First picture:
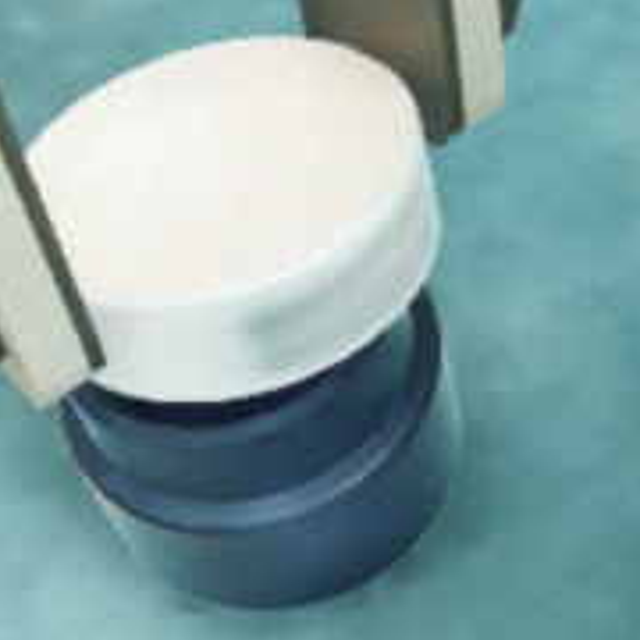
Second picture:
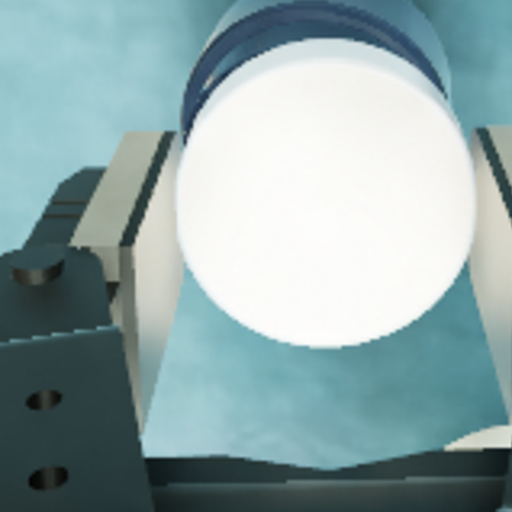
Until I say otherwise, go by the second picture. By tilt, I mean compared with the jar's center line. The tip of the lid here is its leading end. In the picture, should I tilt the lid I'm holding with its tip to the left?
No
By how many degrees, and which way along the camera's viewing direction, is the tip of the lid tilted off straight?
9° away from the camera
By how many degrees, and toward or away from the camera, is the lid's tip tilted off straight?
9 degrees, away from the camera.
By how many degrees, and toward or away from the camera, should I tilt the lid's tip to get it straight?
9 degrees, toward the camera.
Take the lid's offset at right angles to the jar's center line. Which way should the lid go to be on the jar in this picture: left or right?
left
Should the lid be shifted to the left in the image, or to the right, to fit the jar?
It should be shifted to the left.
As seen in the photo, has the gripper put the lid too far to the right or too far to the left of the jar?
It has put it too far to the right.
